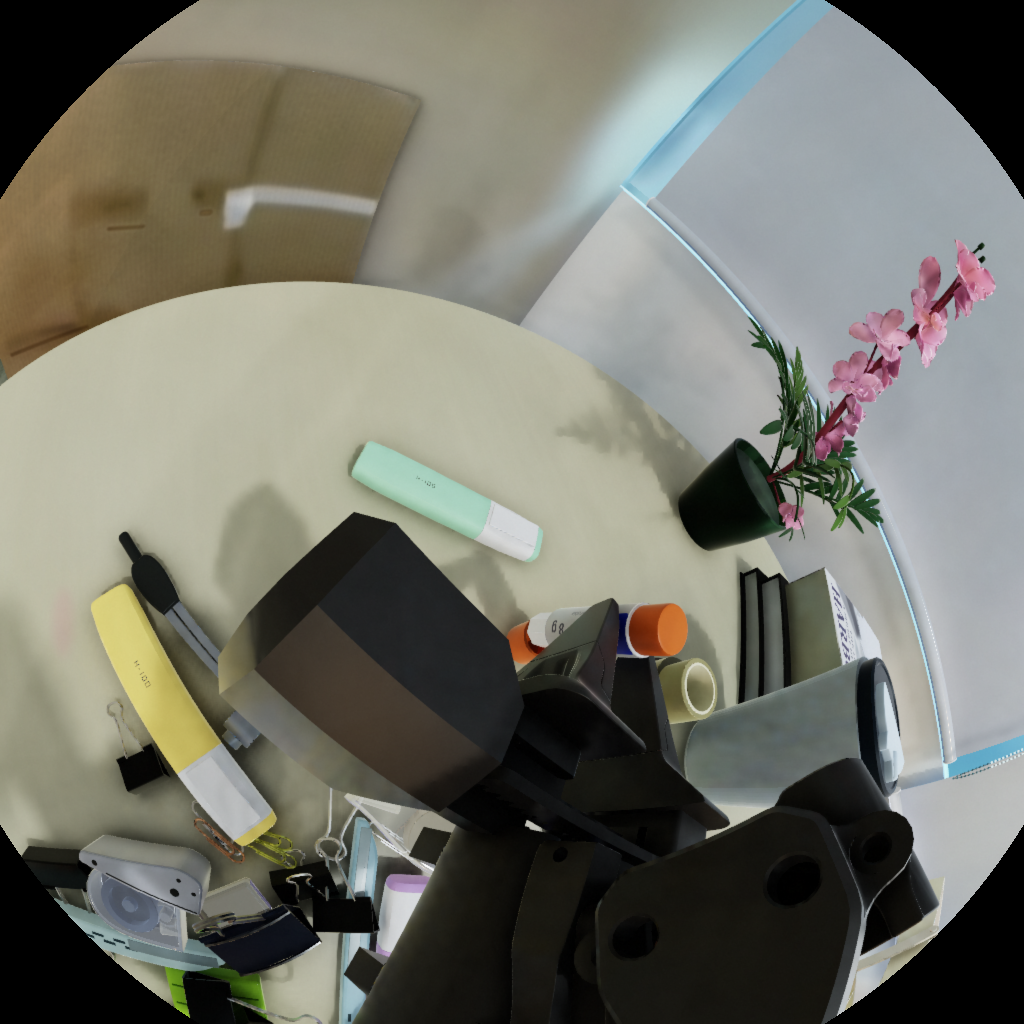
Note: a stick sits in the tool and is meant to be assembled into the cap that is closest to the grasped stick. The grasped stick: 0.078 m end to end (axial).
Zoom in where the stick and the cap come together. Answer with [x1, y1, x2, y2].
[470, 570, 570, 670]
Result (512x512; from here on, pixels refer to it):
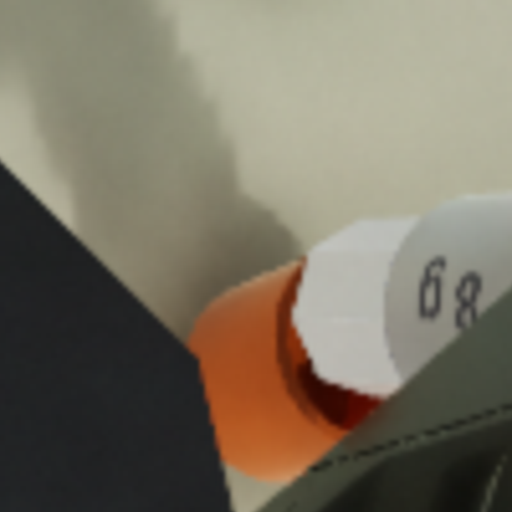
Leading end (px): (366, 307)
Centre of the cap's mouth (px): (367, 348)
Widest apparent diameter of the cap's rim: 185 px
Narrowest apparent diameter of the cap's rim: 149 px
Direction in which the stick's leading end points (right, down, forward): [-0.52, 0.22, 0.83]
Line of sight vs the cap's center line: 36.8°
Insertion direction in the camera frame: [-0.51, 0.44, 0.74]
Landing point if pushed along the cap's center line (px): (329, 322)
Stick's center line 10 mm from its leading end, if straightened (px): (429, 283)
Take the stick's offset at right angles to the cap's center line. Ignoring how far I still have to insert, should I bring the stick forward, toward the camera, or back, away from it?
I should bring it back.
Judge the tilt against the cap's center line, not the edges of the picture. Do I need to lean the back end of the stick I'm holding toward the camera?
No.
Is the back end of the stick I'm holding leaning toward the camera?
Yes.
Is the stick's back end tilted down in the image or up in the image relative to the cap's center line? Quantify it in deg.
13.3° down
